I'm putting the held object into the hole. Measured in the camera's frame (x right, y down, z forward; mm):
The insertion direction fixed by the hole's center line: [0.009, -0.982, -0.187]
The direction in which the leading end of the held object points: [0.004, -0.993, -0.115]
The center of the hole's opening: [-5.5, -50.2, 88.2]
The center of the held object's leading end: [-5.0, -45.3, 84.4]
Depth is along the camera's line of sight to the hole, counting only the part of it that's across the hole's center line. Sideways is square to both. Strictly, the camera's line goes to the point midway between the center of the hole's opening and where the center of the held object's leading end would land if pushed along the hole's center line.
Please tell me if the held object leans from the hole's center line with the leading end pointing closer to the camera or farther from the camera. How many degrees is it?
4° farther
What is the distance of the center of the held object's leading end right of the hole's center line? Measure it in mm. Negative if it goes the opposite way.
0.3
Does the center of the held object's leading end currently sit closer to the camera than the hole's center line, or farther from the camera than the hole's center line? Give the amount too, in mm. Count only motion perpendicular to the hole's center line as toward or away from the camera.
4.7 mm closer
